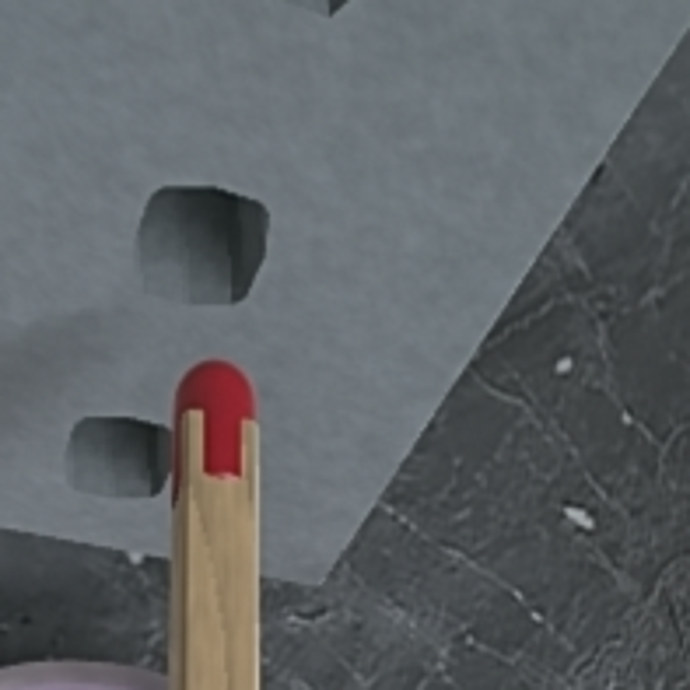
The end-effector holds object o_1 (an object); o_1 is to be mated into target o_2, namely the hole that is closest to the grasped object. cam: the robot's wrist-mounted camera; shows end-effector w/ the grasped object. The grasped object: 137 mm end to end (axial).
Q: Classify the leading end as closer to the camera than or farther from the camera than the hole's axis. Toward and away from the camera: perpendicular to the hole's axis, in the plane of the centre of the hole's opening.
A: Closer

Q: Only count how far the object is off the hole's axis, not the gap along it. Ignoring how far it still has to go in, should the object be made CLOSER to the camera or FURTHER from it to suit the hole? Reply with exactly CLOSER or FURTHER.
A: FURTHER

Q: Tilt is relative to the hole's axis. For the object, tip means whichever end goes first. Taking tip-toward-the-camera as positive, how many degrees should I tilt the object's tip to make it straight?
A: 2 degrees

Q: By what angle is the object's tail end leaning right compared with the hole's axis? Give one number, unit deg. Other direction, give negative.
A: -4

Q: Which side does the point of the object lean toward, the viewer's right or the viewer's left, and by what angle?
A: The viewer's right, 4°

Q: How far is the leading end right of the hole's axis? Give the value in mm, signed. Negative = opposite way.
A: 1

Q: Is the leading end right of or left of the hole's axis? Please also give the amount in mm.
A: Right, 1 mm

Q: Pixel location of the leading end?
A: (214, 373)

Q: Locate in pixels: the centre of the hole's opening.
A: (200, 249)

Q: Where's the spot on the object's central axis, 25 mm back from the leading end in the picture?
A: (213, 619)

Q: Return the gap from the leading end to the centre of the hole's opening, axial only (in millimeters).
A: 18 mm

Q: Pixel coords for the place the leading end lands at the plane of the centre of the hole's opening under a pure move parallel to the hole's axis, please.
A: (202, 206)

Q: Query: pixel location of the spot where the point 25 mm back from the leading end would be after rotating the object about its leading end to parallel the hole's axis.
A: (232, 623)

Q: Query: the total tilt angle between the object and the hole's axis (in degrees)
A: 4°
